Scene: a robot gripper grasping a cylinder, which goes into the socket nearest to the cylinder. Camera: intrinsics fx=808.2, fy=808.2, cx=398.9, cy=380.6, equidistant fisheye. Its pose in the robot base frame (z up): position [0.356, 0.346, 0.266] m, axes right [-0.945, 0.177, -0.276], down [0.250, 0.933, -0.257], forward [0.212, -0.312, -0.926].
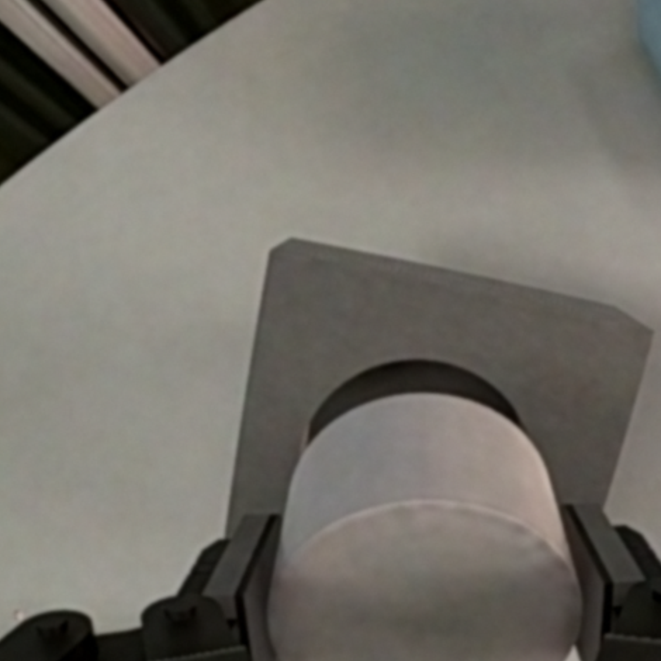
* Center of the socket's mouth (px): [415, 474]
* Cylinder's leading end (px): [420, 506]
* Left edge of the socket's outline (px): [298, 480]
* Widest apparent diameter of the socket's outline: 235 px
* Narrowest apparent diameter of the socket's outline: 218 px
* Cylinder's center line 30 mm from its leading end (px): [424, 604]
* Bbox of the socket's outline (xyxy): [298, 358, 532, 578]
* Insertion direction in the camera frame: [0.00, -0.25, 0.97]
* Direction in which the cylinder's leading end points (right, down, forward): [0.00, -0.45, 0.90]
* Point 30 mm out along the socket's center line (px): [418, 524]
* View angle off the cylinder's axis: 35.4 deg
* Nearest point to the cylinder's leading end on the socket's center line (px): [419, 533]
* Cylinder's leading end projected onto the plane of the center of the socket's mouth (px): [416, 451]
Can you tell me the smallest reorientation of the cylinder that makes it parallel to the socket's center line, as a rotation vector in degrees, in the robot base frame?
[11, -2, 3]
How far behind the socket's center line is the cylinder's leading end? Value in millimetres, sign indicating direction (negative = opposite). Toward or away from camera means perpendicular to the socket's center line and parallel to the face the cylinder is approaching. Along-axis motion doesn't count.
-6.0
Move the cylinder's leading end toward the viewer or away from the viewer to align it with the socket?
Away
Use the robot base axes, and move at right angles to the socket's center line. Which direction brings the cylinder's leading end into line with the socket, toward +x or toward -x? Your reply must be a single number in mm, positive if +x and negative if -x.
1.9
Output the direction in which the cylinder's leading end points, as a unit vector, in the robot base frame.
[0.08, -0.70, -0.71]
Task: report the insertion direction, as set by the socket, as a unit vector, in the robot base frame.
[0.14, -0.54, -0.83]
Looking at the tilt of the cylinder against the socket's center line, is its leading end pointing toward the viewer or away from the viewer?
Toward
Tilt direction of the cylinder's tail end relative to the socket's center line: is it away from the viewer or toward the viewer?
Away
